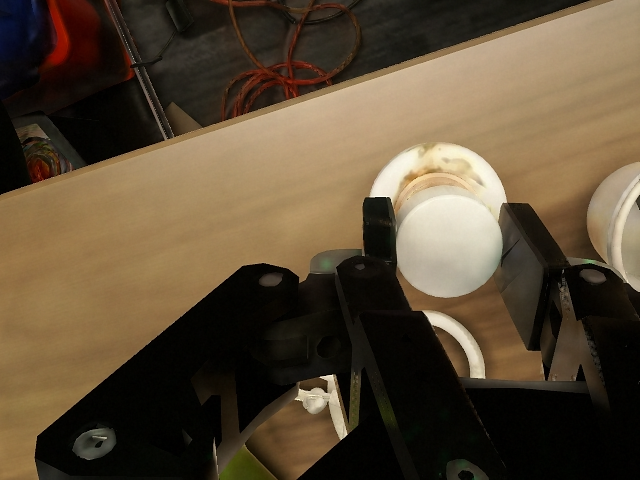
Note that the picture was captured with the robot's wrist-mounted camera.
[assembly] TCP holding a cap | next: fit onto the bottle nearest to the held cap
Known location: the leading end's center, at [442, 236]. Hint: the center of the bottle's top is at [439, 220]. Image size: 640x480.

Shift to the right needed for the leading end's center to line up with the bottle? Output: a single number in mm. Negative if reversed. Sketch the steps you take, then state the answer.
Leading end at [442, 236], bottle at [439, 220]
Gap along the axis ≈ 8.6 mm
Pushed straight on, it lands at [441, 231]
Its miss has a component of 1.9 px to the right
Scale that way ≈ 3.71 px/mm
Offset = 1.9 / 3.71 = 0.5 mm
=> -0.5
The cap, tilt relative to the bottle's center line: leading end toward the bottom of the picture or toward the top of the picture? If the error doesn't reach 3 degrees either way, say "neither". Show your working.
Leading end at [442, 236]
10 mm back along its center line: [448, 246]
If it were straight, that would be at [444, 242]
The difference has a component of 4.4 px toward the bottom of the picture
At about 4.01 px/mm, that's 4.4 / 4.01 = 1.1 mm
Its tail end leans asin(1.1 / 10) = 6° that way, so its leading end points toward the top of the picture
=> up
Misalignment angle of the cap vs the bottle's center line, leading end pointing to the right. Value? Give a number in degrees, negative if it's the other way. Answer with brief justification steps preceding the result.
Leading end at [442, 236]
10 mm back along its center line: [448, 246]
If it were straight, that would be at [444, 242]
The difference has a component of 4.3 px to the right
At about 4.13 px/mm, that's 4.3 / 4.13 = 1.0 mm
Its tail end leans asin(1.0 / 10) = 6° that way, so its leading end points to the left
=> -6
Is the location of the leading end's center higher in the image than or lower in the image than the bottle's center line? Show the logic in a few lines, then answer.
Leading end at [442, 236], bottle at [439, 220]
Gap along the axis ≈ 8.6 mm
Pushed straight on, it lands at [441, 231]
Its miss has a component of 10.9 px toward the bottom of the picture
Scale that way ≈ 3.62 px/mm
Offset = 10.9 / 3.62 = 3.0 mm
=> lower
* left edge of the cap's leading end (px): [390, 236]
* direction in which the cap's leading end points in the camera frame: [0.04, -0.26, 0.96]
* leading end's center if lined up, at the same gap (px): [440, 224]
